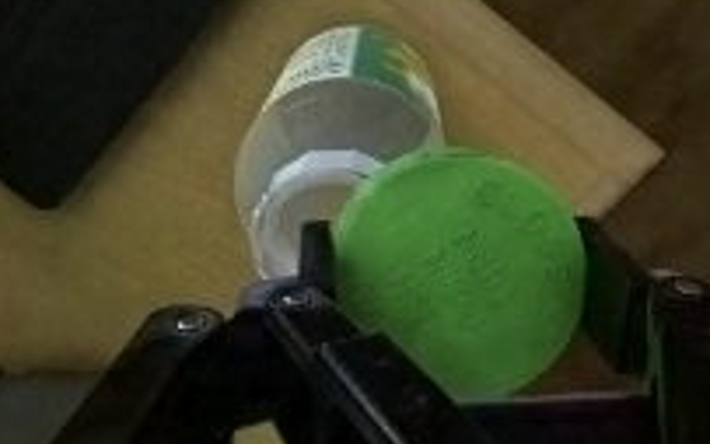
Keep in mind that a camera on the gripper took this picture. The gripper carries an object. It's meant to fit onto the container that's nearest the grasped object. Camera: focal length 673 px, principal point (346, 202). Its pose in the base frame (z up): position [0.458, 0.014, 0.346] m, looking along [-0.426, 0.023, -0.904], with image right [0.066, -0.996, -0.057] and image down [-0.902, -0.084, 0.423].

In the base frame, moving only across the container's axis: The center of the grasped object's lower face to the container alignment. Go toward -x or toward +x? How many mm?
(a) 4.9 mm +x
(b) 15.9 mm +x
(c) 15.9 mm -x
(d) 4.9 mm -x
c

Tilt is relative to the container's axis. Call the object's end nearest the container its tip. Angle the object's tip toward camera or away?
toward

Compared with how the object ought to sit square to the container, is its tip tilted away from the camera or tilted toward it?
Away from the camera

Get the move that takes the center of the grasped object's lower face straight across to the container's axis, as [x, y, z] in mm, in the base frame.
[-15.9, 29.4, 0.0]

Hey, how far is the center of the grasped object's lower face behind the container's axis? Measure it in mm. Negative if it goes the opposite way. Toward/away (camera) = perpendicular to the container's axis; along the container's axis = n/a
-13.5

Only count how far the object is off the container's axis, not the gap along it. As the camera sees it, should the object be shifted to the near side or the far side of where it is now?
the far side

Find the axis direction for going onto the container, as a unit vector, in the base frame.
[0.00, 0.00, -1.00]

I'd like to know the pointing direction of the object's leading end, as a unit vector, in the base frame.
[-0.26, 0.08, -0.96]

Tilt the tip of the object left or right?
Right

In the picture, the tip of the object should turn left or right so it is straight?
right

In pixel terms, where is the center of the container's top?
(334, 246)

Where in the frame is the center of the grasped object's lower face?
(444, 263)

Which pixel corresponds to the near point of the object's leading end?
(444, 146)

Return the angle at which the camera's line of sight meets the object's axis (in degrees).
19°

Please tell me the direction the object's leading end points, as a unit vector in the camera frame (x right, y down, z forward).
[-0.04, -0.18, 0.98]

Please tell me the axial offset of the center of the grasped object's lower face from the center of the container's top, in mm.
32.7 mm

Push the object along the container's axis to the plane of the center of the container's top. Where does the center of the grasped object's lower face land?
(436, 208)
